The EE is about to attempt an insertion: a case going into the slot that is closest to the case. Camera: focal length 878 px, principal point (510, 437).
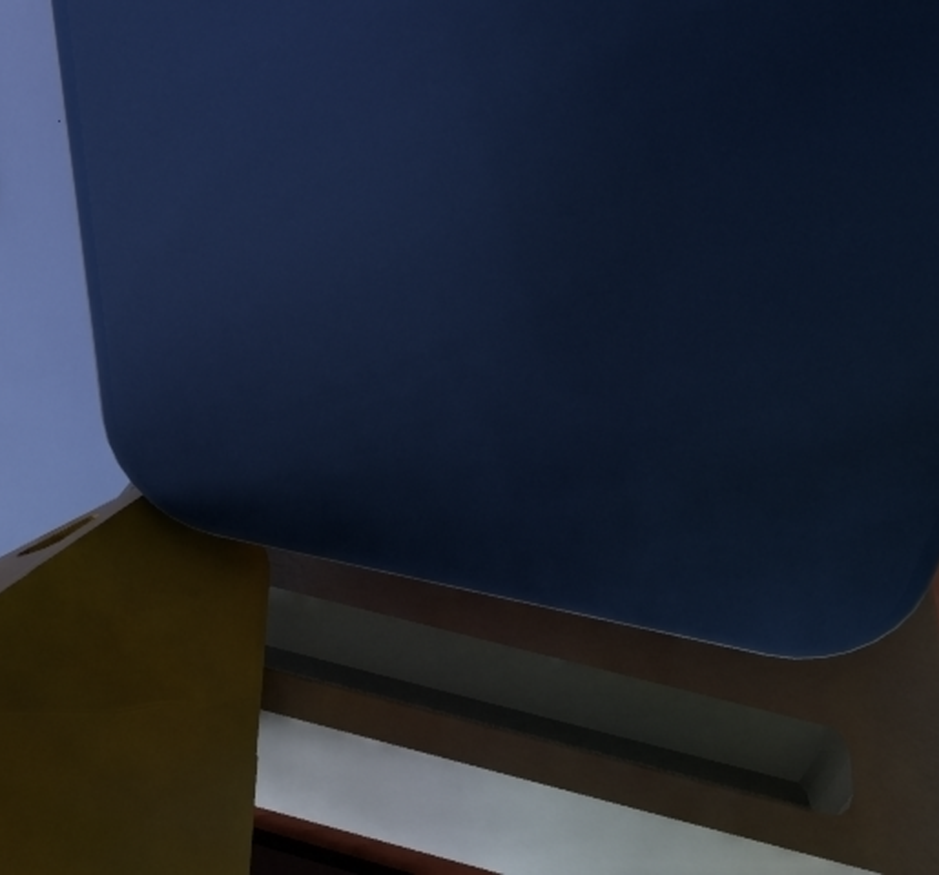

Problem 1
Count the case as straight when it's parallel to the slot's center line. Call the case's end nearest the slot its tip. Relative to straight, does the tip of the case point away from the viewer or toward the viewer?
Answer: toward
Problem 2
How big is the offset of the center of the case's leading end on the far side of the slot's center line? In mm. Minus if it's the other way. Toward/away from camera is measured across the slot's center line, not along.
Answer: -3
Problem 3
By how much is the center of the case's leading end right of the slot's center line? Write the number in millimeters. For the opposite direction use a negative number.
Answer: -6
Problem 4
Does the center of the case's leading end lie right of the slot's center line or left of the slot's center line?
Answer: Left
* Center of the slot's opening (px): (527, 691)
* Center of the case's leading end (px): (490, 571)
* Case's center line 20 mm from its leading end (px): (516, 384)
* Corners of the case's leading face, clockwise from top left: (210, 481), (811, 608), (824, 679), (160, 534)
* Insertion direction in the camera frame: [-0.11, 0.74, 0.66]
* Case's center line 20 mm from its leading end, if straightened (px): (514, 412)
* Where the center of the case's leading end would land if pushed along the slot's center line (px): (471, 703)
